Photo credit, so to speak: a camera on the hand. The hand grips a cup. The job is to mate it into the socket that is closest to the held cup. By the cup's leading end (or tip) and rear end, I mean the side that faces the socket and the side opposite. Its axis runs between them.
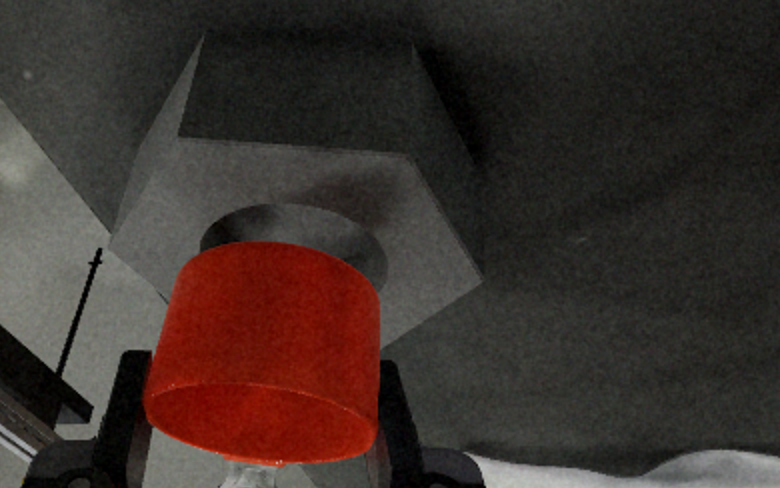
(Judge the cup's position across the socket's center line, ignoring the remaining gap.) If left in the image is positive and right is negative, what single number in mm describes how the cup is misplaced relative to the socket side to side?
+3 mm
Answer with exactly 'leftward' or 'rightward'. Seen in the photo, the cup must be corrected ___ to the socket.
rightward
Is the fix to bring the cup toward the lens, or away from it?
Away from the lens, 17 mm.
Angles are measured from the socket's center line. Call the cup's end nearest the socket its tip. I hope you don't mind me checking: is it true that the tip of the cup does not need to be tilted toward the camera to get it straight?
Yes
